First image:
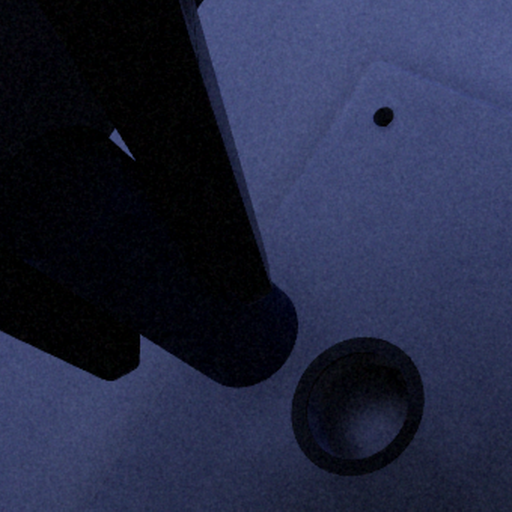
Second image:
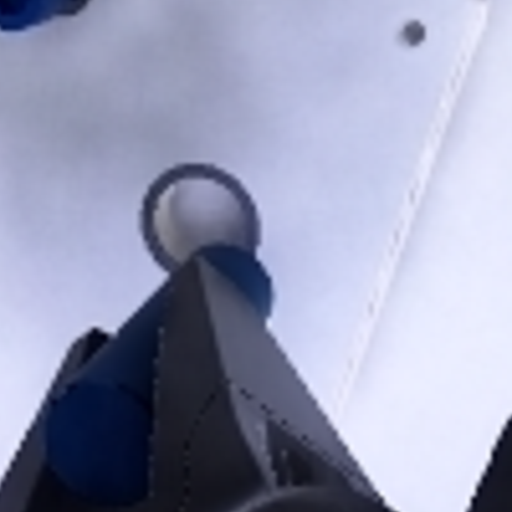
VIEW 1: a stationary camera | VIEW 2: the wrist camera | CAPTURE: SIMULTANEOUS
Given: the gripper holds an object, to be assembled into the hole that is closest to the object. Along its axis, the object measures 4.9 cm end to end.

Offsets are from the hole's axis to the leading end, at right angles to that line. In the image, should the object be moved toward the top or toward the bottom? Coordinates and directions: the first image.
Bottom
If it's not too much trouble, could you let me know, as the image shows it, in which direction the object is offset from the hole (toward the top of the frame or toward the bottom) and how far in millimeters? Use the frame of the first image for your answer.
Toward the top of the frame, 6.1 mm
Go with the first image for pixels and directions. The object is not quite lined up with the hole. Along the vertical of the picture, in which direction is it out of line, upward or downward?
Upward
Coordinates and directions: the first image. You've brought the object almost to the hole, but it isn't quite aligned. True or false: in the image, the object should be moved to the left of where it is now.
False
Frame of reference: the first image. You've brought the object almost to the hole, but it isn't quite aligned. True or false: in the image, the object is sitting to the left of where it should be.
True
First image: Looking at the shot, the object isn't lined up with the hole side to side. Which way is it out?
Left
